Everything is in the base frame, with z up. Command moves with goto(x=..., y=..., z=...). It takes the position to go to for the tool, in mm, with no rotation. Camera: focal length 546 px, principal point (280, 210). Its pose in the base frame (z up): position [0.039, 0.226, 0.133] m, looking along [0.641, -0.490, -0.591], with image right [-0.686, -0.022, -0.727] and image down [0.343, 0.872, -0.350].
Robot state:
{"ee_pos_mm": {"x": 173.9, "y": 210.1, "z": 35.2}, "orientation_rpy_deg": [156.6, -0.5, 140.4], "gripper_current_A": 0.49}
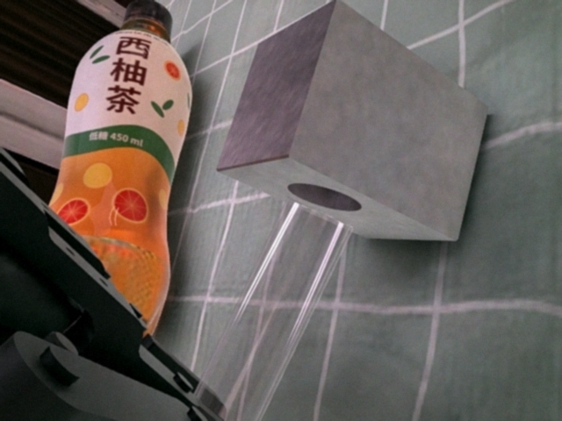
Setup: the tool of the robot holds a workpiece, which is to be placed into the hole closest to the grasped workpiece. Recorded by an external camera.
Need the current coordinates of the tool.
{"x": 173.9, "y": 210.1, "z": 35.2}

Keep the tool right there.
goto(x=173.9, y=210.1, z=35.2)
